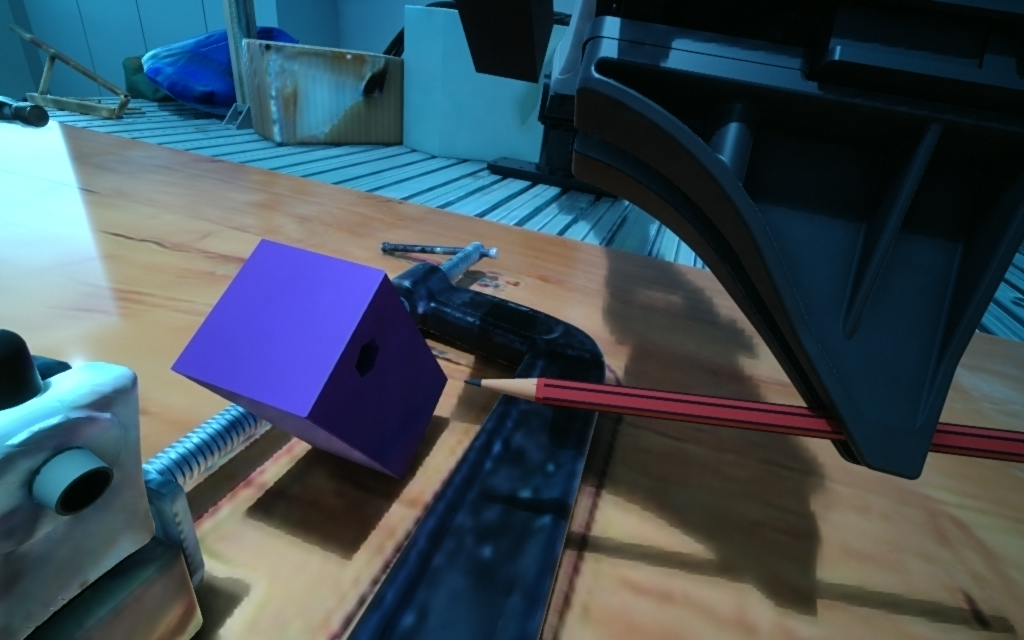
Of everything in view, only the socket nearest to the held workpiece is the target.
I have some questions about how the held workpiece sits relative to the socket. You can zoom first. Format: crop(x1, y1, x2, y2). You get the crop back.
crop(320, 160, 650, 490)
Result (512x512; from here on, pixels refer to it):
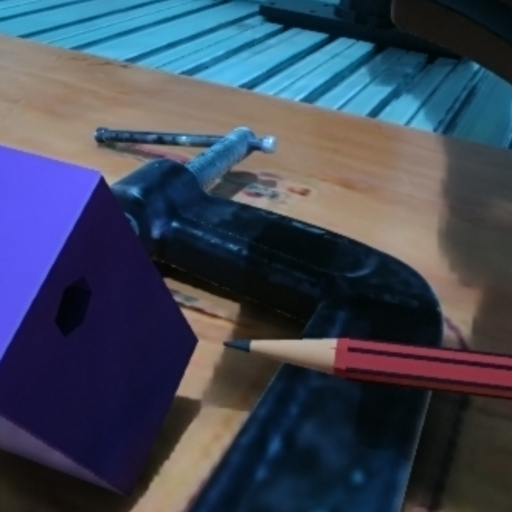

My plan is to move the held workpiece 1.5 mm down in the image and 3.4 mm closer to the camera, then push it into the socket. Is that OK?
No. Swing the held workpiece's tail end 10° down in the image and 6° closer to the camera, pivoting on its leading end. Then make that move, and guide it straight in.
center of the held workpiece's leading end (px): [223, 343]
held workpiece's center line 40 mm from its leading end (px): [452, 370]
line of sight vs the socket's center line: 62°
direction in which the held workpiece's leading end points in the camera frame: [-0.99, -0.10, 0.12]
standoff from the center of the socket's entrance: 27.9 mm
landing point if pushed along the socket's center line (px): [85, 300]
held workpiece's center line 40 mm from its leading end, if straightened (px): [446, 412]
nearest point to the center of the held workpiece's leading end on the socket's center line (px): [214, 350]
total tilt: 12°
